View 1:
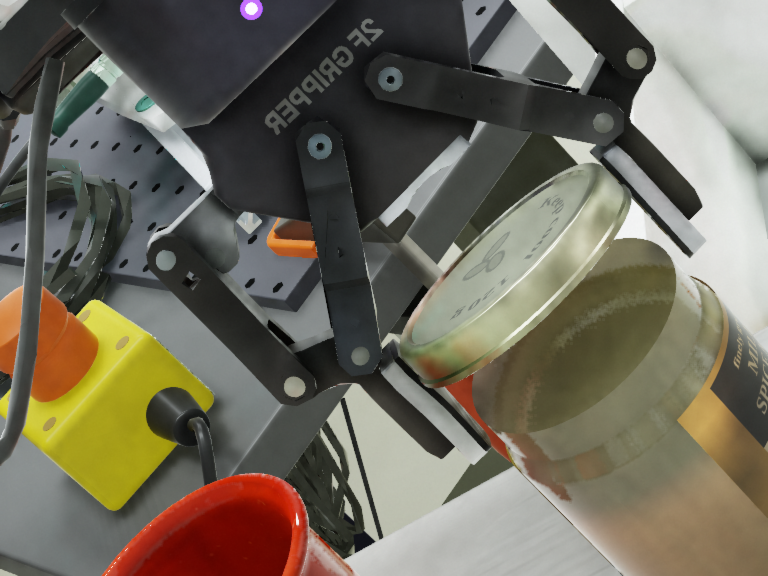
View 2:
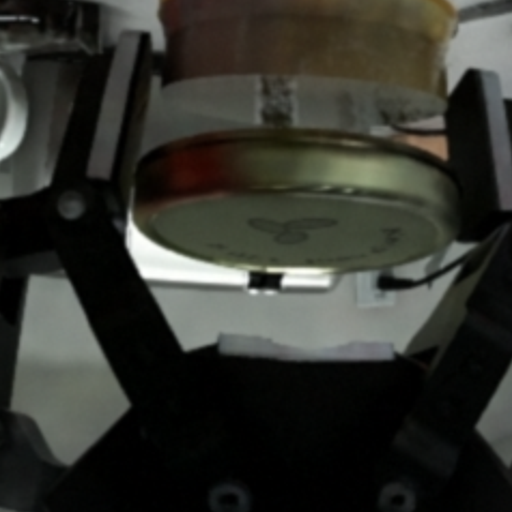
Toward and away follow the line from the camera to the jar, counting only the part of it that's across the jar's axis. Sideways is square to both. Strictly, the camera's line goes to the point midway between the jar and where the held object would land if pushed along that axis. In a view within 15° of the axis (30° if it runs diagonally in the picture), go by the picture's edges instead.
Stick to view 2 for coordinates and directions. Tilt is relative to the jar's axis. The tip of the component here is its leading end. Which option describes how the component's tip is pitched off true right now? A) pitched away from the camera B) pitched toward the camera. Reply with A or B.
A
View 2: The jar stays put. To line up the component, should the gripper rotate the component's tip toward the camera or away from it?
Rotate the tip 17° toward the camera.
